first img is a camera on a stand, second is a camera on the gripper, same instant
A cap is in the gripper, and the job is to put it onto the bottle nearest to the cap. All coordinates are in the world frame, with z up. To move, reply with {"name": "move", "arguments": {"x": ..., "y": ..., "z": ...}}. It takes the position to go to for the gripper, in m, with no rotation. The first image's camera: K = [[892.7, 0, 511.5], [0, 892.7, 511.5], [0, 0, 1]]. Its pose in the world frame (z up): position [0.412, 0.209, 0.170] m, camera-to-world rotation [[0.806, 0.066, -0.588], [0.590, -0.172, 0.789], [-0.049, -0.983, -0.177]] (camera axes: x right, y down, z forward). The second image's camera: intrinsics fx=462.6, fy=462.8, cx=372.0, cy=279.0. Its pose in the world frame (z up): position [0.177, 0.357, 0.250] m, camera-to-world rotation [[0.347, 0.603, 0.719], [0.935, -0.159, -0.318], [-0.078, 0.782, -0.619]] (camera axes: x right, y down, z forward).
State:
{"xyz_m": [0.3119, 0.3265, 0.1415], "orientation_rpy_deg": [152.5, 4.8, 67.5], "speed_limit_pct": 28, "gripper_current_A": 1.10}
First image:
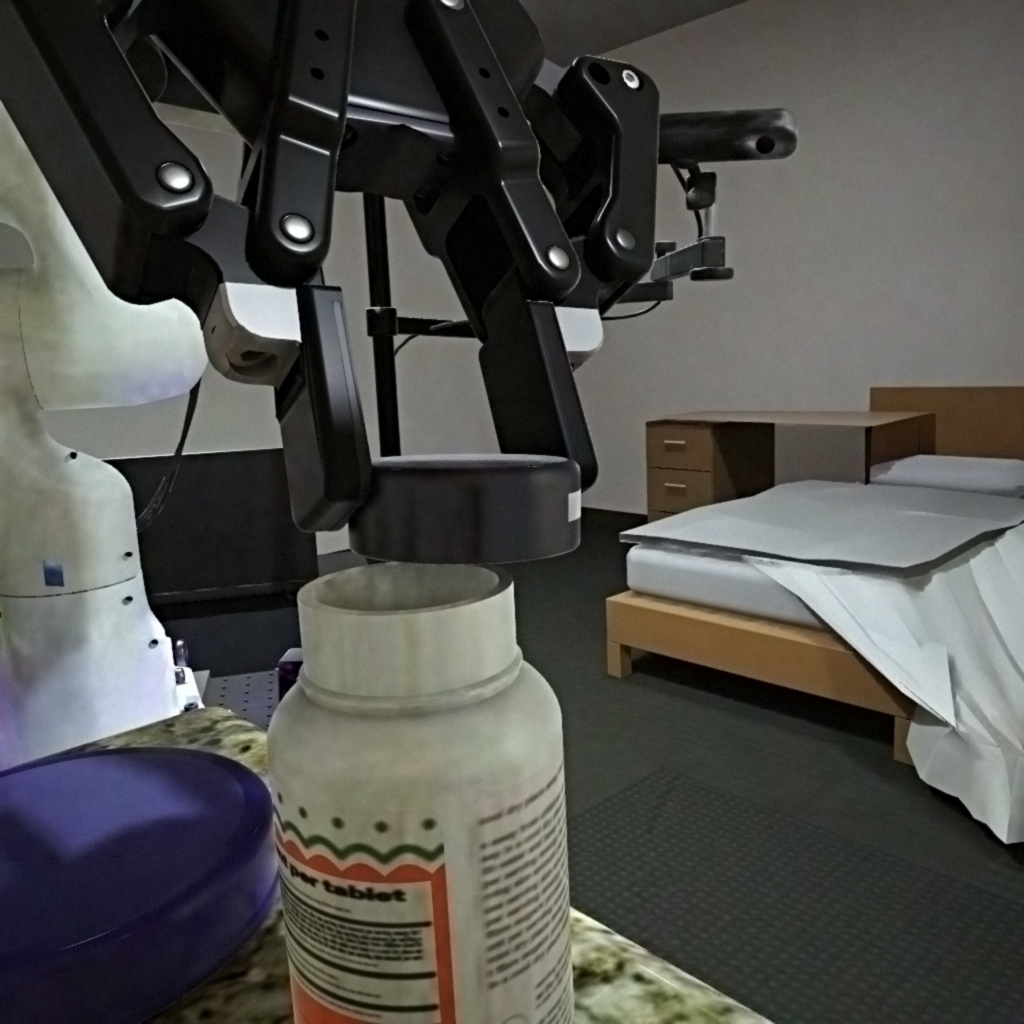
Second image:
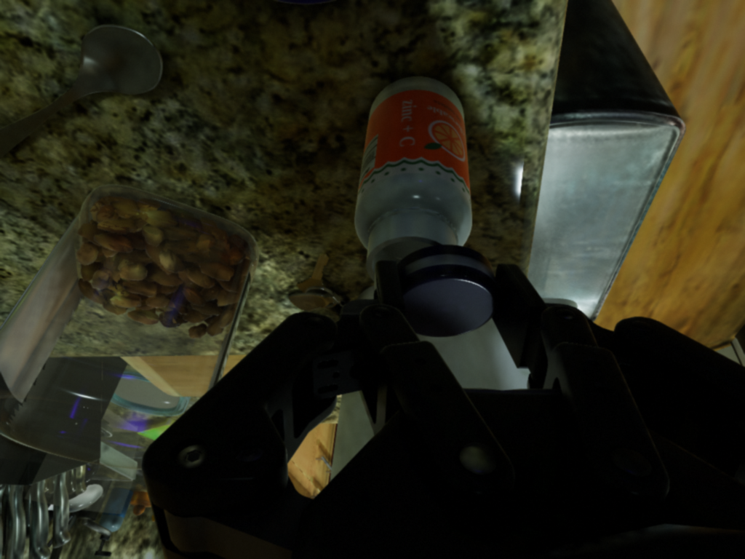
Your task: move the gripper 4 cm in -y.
{"name": "move", "arguments": {"x": 0.3119, "y": 0.2865, "z": 0.1415}}
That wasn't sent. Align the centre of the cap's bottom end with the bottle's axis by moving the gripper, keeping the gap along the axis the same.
{"name": "move", "arguments": {"x": 0.3078, "y": 0.3155, "z": 0.1415}}
